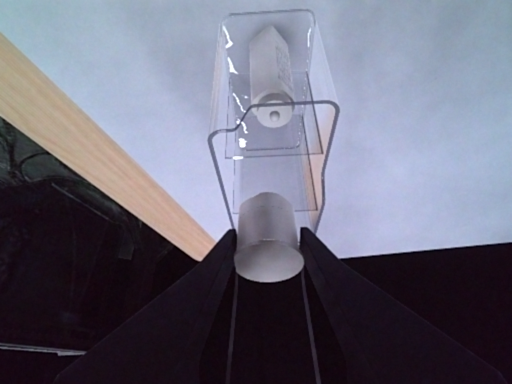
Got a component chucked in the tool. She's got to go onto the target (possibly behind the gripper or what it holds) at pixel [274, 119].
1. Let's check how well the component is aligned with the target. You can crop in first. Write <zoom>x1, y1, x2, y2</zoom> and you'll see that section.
<zoom>150, 50, 420, 320</zoom>
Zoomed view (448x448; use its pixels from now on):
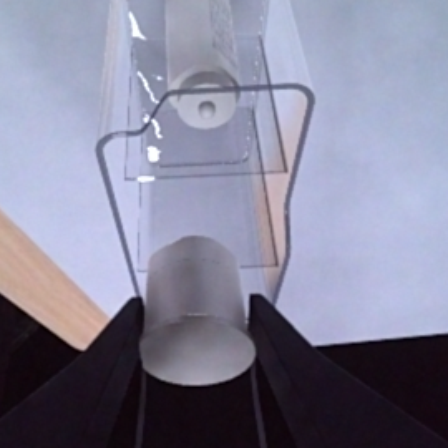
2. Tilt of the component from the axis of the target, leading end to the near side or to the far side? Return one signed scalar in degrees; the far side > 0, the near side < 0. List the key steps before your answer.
If it were straight, the component would be seen about 61° from end-on
It's seen about 48° from end-on
Its back end leans 61 - 48 = 13° to the near side, so its leading end points to the far side
=> 13
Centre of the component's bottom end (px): (193, 268)
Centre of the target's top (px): (207, 115)
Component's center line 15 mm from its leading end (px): (194, 314)
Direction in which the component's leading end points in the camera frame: [0.00, -0.70, 0.72]
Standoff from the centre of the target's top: 54.7 mm
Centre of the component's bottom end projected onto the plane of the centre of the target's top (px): (187, 120)
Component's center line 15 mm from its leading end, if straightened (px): (195, 321)
